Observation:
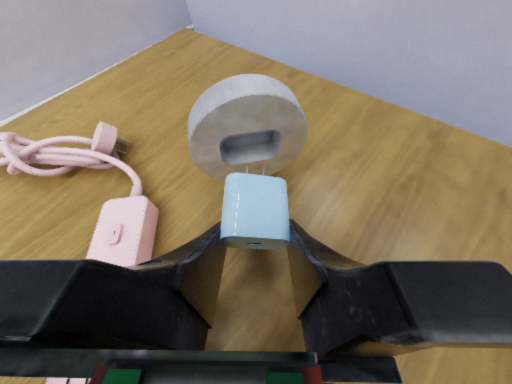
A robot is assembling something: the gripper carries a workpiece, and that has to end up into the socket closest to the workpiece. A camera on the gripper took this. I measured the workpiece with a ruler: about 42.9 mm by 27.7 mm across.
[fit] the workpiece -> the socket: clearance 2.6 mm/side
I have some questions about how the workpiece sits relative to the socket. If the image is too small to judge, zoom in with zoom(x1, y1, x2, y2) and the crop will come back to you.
zoom(160, 70, 350, 260)
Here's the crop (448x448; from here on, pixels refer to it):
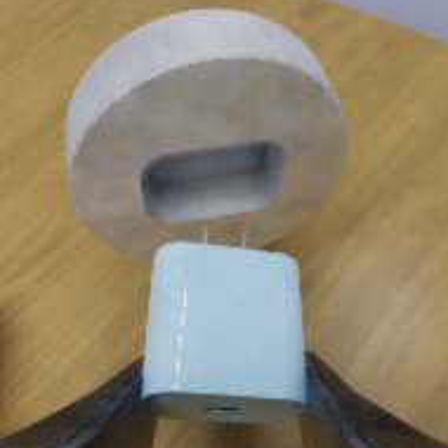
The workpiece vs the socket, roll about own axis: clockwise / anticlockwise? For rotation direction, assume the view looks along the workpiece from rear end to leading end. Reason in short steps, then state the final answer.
Across its leading end, its midline runs from [202, 225] to [246, 231]
Matched to the socket, that would run from [202, 227] to [246, 228]
So it's rolled about 10° clockwise
Answer: Clockwise
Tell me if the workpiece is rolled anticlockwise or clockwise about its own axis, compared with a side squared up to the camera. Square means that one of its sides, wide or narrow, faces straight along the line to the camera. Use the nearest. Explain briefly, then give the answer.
Across its leading end, its midline runs from [202, 225] to [246, 231]
Square to the camera, that would run from [202, 228] to [246, 228]
So it's rolled about 11° clockwise
Answer: Clockwise
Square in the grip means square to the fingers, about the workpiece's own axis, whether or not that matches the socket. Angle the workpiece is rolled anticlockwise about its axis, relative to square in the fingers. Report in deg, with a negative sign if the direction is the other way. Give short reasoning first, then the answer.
Across its leading end, its midline runs from [202, 225] to [246, 231]
Square in the fingers, that would run from [202, 228] to [246, 227]
So it's rolled about 14° clockwise
Answer: -14
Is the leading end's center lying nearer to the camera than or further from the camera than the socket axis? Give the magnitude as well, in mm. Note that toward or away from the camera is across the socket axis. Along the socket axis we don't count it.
2.3 mm further
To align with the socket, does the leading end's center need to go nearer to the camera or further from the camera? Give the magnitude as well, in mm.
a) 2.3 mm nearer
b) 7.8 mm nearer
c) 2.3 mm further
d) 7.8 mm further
a
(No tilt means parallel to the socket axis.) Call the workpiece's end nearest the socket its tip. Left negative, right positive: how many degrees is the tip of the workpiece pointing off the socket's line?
13°
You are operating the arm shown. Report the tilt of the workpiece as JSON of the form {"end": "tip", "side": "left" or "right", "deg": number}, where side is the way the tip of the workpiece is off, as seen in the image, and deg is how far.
{"end": "tip", "side": "right", "deg": 13}
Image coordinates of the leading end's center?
[224, 228]
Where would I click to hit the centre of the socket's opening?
[214, 185]
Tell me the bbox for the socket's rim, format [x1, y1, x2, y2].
[141, 140, 285, 223]
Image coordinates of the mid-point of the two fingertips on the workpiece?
[224, 346]
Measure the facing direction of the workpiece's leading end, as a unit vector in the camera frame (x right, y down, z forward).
[0.01, -0.88, 0.48]
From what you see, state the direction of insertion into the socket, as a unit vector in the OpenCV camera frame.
[-0.22, -0.84, 0.50]
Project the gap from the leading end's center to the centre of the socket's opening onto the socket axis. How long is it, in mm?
16.7 mm
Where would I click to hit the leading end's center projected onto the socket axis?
[225, 223]
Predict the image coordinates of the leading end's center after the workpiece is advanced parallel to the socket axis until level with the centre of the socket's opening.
[213, 190]
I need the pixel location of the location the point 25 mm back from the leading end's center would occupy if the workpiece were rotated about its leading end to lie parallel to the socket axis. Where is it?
[242, 293]
